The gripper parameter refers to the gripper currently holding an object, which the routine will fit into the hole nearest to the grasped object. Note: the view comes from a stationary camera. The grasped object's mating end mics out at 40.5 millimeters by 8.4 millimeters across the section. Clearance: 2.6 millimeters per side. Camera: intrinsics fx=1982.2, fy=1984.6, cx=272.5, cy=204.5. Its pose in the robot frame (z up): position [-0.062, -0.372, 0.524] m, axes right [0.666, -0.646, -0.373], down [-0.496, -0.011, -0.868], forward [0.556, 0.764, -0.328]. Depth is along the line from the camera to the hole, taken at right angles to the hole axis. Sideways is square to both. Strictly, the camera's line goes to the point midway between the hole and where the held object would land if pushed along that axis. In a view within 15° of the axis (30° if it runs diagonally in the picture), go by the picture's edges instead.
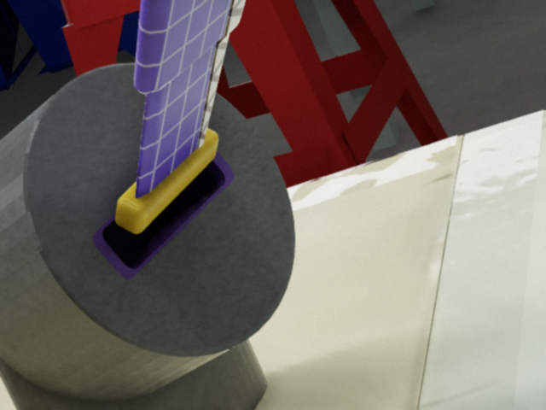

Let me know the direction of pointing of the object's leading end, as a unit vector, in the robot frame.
[-0.08, 0.62, -0.78]
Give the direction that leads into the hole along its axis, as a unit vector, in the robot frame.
[-0.10, 0.93, -0.35]
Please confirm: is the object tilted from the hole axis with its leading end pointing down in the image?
Yes
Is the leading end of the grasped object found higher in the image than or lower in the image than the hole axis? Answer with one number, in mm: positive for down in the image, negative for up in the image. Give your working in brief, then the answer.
Leading end at (165, 190), hole at (165, 205)
Gap along the axis ≈ 2.6 mm
Pushed straight in, it lands at (160, 194)
Its miss has a component of 12.3 px up in the image
Scale that way ≈ 3.68 px/mm
Offset = 12.3 / 3.68 = 3.3 mm
Answer: -3.3
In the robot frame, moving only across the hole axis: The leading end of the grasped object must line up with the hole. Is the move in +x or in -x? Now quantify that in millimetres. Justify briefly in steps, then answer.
Move down in the image ≈ 3.4 mm, along [-0.01, -0.35, -0.94]
Move away from the camera ≈ -0.9 mm, along [0.99, 0.09, -0.04]
x: 3.4 × -0.01 + -0.9 × 0.99 = -0.9 mm
Answer: 0.9 mm -x
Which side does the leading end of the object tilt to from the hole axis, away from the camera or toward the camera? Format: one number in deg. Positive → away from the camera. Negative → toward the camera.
1
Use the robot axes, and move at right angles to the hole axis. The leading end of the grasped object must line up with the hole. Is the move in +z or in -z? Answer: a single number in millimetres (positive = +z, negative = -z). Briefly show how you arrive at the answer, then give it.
Move down in the image ≈ 3.4 mm, along [-0.01, -0.35, -0.94]
Move away from the camera ≈ -0.9 mm, along [0.99, 0.09, -0.04]
z: 3.4 × -0.94 + -0.9 × -0.04 = -3.2 mm
Answer: -3.2
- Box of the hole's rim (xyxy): [98, 142, 228, 272]
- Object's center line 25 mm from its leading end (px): (177, 123)
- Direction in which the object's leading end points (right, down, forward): [-0.16, 0.71, 0.69]
